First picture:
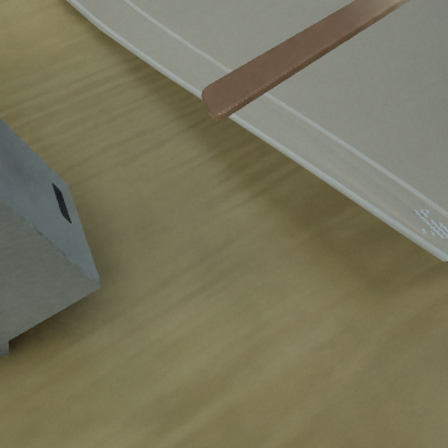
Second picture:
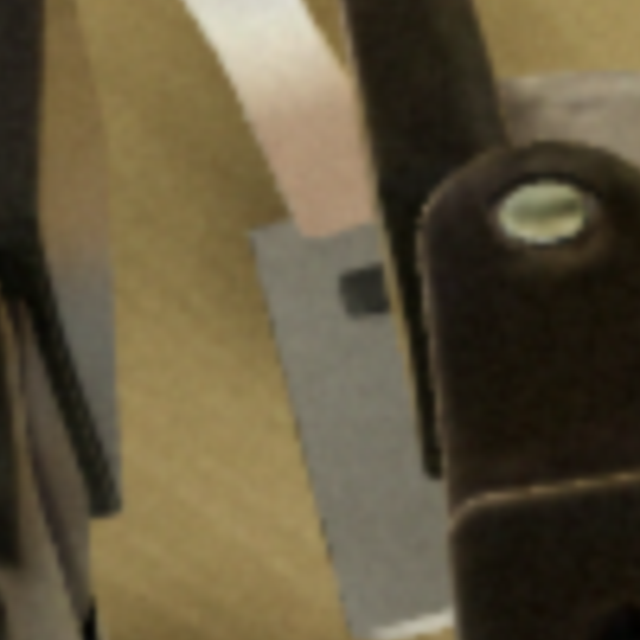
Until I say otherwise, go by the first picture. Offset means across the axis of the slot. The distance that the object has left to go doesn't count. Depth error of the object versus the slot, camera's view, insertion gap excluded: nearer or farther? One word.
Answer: nearer
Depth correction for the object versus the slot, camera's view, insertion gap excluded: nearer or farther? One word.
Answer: farther
